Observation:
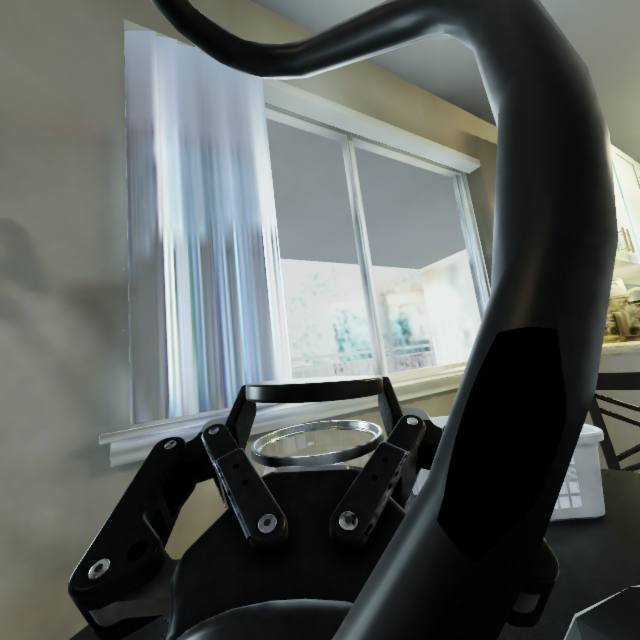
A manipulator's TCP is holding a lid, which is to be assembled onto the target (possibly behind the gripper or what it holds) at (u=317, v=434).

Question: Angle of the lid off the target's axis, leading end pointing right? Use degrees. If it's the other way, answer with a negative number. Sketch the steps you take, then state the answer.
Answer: Leading end at (315, 394)
10 mm back along its center line: (314, 377)
If it were straight, that would be at (313, 377)
The difference has a component of 1.0 px right
At about 1.63 px/mm, that's 1.0 / 1.63 = 0.6 mm
Its tail end leans asin(0.6 / 10) = 3° that way, so its leading end points left
So: -3
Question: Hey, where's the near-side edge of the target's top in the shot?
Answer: (318, 455)
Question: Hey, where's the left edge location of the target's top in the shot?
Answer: (251, 443)
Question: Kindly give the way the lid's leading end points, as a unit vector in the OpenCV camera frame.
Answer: [0.06, 0.98, -0.17]
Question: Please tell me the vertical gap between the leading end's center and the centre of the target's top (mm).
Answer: 22.6 mm
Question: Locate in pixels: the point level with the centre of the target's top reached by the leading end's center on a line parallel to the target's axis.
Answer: (319, 433)
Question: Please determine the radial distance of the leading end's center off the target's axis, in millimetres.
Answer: 3.3 mm
